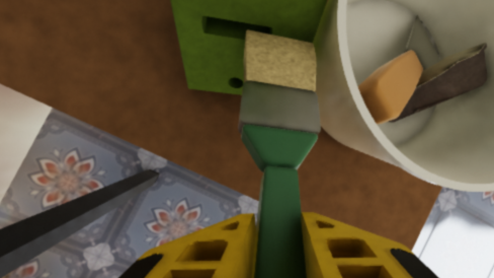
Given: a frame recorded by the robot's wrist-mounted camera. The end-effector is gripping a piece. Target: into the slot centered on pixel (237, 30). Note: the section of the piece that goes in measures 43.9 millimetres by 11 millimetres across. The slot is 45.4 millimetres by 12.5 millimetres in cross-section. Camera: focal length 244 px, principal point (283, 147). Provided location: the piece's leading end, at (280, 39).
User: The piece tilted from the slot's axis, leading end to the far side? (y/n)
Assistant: Yes
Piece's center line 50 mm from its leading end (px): (279, 97)
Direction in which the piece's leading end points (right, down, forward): [0.00, -0.85, 0.53]
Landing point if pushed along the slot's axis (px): (280, 31)
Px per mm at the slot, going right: 1.5
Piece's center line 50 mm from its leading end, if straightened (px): (280, 100)
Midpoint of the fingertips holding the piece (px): (278, 223)
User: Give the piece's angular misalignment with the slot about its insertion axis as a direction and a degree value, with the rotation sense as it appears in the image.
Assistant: clockwise 2 deg
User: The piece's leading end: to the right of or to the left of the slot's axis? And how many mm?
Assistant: Right, 27.6 mm
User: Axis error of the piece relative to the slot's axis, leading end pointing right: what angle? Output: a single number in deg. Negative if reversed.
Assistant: +1
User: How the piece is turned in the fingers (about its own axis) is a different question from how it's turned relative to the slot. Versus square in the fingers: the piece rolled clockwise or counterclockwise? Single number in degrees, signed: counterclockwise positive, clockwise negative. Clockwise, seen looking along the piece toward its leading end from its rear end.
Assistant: -12
